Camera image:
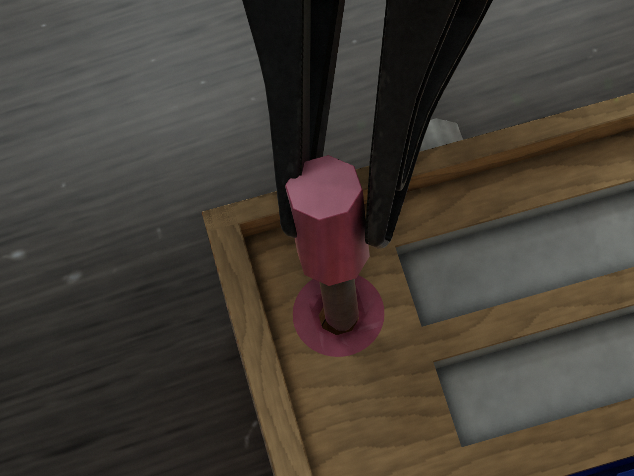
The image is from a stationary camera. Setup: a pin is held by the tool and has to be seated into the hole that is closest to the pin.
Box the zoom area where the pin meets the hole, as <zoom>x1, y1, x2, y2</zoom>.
<zoom>270, 260, 410, 400</zoom>
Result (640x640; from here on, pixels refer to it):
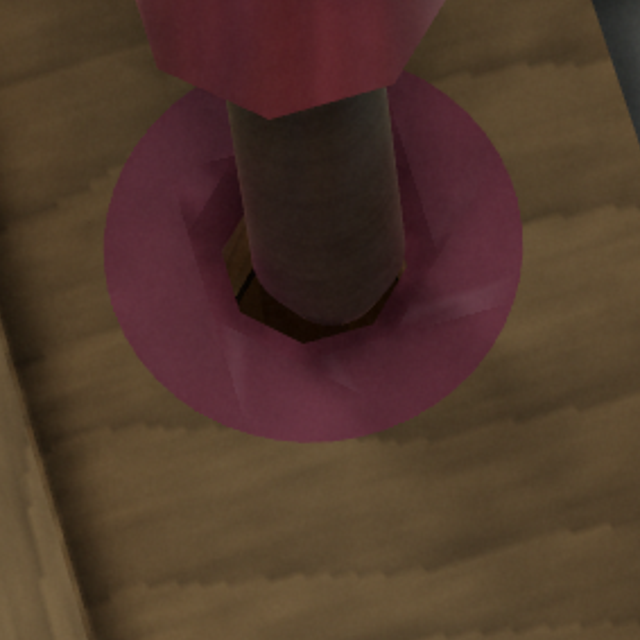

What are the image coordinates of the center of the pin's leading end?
(333, 283)

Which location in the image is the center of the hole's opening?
(312, 245)

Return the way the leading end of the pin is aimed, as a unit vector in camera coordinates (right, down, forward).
[0.08, 0.51, 0.86]

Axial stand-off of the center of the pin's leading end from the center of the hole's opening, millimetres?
1 mm

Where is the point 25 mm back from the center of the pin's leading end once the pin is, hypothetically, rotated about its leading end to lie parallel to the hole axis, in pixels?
(314, 97)

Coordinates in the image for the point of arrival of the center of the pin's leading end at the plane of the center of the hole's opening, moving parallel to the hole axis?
(333, 291)

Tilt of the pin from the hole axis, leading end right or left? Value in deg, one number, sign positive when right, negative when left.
1

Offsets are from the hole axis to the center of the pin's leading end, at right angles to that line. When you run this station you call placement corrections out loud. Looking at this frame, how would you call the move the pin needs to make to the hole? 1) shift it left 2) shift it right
1

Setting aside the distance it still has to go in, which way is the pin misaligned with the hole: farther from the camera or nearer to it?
Nearer

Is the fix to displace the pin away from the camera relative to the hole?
Yes

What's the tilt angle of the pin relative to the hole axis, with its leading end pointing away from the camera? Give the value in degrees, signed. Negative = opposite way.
-6

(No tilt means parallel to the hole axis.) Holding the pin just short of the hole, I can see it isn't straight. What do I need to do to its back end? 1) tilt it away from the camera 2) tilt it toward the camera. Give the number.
2
